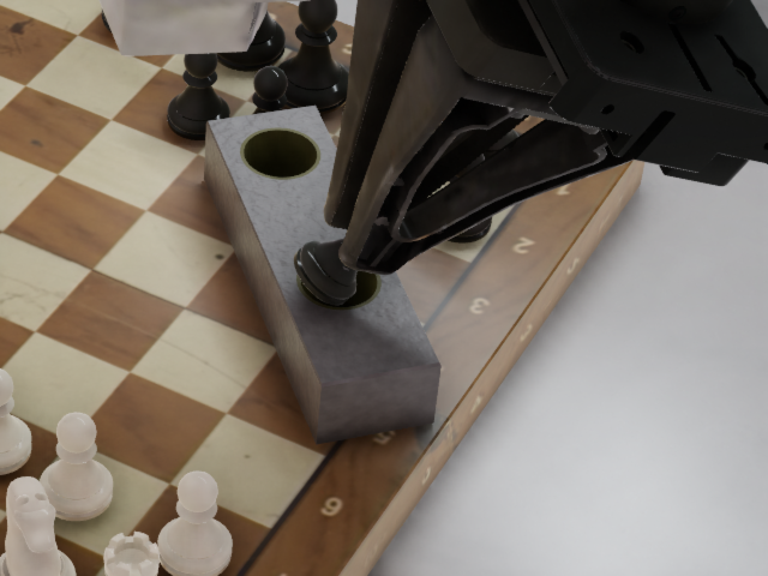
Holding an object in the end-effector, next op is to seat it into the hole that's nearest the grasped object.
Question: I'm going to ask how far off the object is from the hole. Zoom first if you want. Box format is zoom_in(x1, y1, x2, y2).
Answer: zoom_in(200, 200, 430, 430)
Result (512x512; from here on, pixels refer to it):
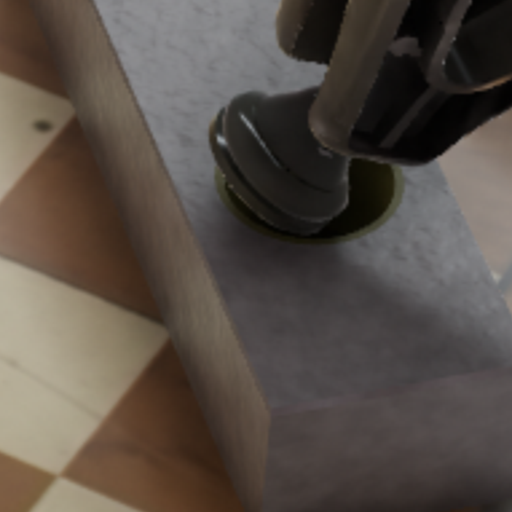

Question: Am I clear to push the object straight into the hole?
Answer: Not yet. Tilt the object's rear end 37 degrees left and 8 degrees closer to the camera, pivoting on its bottom. Shift the object 4.5 mm right and 5.2 mm farther from the camera. Then guide it straight in.

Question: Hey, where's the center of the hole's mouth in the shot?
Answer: [309, 179]

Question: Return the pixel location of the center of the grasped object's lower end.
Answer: [265, 174]

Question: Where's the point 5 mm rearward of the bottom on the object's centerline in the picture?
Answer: [297, 144]

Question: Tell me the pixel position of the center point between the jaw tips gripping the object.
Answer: [340, 92]

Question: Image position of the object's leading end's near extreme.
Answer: [265, 223]

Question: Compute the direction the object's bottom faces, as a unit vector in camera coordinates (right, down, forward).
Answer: [-0.66, 0.60, 0.45]

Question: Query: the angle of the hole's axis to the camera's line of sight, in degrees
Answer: 48

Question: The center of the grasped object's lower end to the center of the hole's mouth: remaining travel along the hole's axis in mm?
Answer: 4.9 mm

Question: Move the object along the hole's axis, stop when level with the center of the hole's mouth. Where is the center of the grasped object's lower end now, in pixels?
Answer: [262, 210]

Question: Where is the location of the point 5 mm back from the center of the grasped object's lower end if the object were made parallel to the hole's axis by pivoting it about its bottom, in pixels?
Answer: [268, 138]
